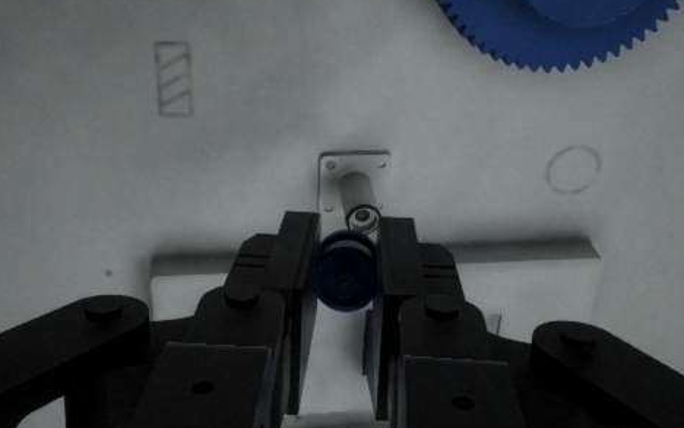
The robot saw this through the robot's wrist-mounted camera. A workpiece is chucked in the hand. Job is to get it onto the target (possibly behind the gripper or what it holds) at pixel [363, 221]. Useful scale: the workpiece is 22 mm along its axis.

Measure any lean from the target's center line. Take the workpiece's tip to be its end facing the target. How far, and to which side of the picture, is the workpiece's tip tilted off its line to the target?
4° to the right
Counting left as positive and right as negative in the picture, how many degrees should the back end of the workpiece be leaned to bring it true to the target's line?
-4°
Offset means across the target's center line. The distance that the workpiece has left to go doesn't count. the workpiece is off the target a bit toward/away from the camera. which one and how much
toward, 5.9 mm
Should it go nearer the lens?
No
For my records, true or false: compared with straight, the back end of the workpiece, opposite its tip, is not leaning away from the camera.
True
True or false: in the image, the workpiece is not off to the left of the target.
False
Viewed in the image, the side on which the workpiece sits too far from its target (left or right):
Left
